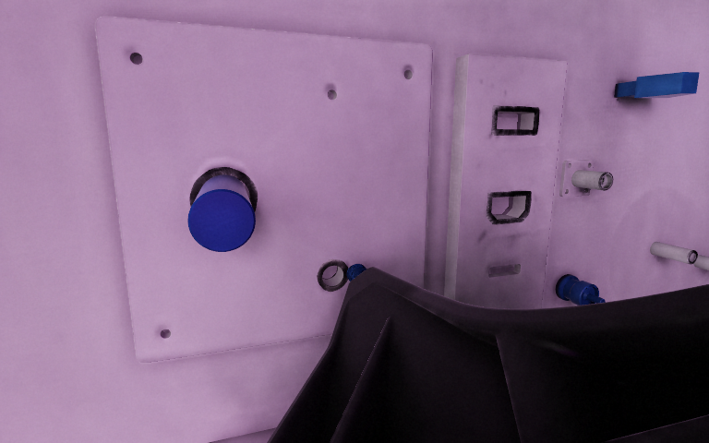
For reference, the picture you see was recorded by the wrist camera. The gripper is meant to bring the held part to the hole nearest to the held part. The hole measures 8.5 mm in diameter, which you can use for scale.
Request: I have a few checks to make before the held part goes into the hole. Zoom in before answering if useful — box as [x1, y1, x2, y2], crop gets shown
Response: [280, 230, 400, 350]
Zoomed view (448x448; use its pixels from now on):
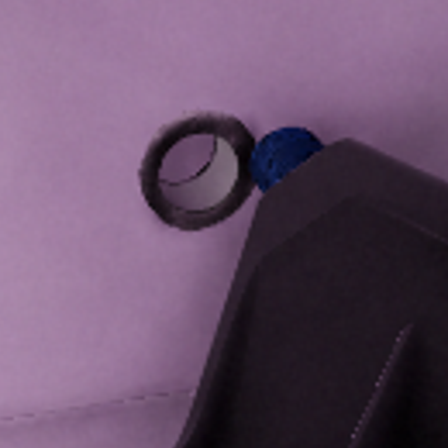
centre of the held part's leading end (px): (285, 160)
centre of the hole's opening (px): (199, 173)
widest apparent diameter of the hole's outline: 84 px
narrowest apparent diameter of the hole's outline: 75 px
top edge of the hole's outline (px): (199, 133)
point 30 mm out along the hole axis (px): (291, 289)
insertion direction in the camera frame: [-0.31, -0.19, 0.93]
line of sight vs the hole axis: 24.4°
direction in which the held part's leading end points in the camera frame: [-0.29, -0.23, 0.93]
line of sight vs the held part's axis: 27.2°
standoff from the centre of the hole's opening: 1.5 mm

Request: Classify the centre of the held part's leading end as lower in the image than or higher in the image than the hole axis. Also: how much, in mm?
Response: higher, 1.0 mm

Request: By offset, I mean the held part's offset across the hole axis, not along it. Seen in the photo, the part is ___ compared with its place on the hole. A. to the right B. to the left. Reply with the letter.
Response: A

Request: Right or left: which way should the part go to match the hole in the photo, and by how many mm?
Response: Left, 8.9 mm

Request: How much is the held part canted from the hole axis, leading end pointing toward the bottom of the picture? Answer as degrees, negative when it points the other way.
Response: -1.9

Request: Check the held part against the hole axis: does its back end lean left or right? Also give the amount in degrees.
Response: left, 0.9°
